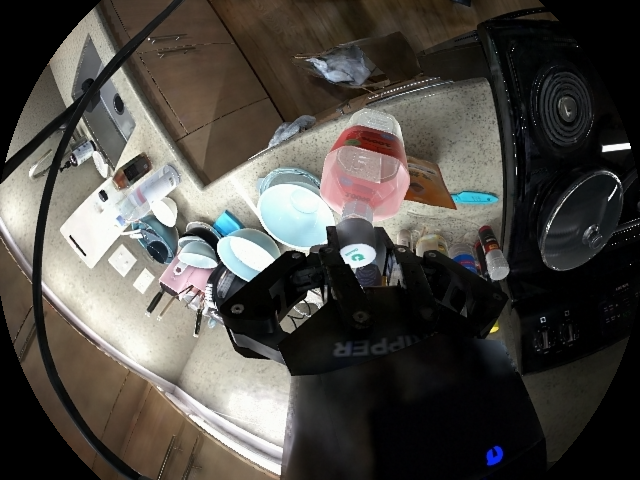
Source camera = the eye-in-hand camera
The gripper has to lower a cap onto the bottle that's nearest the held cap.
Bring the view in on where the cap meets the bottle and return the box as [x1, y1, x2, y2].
[300, 170, 400, 270]
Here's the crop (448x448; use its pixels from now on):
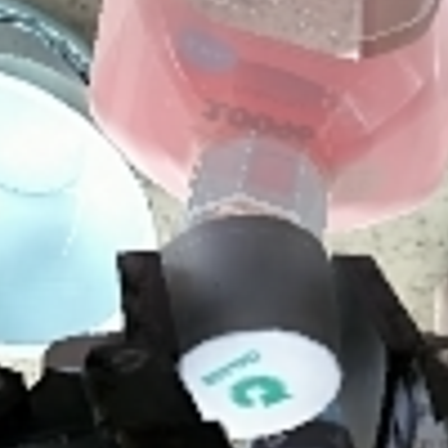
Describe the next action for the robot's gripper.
Tilt the cap's tail end 14.9° left and 3.5° to the near side, pivoting on its leading end. Then push it straight on.
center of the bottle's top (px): (244, 254)
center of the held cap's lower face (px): (239, 281)
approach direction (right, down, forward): [0.25, -0.68, 0.69]
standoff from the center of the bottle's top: 7.3 mm
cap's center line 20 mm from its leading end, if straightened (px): (220, 363)
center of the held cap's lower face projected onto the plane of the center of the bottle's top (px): (244, 254)
